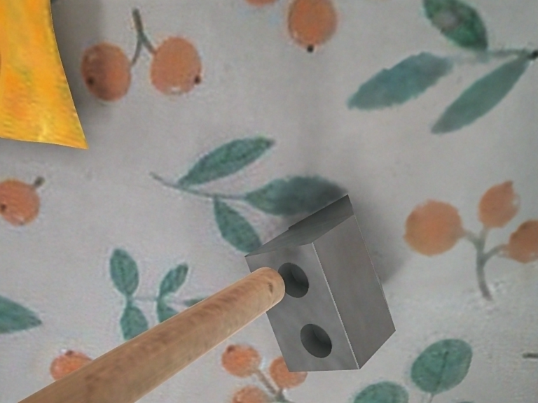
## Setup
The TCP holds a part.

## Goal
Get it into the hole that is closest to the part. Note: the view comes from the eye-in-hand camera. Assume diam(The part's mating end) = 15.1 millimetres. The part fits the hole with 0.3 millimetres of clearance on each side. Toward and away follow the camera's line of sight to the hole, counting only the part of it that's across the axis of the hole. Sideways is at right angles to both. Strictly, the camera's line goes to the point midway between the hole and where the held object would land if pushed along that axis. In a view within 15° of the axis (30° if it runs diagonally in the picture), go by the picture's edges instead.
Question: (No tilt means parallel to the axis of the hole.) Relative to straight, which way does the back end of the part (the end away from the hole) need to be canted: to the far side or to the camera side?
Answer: Far side
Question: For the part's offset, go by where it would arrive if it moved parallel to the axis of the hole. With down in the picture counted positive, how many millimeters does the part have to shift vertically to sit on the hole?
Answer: 4.0 mm
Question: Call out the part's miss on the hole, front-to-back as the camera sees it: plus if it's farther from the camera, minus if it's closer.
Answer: -4.5 mm
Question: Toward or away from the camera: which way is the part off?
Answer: Toward the camera
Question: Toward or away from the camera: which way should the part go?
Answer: Away from the camera
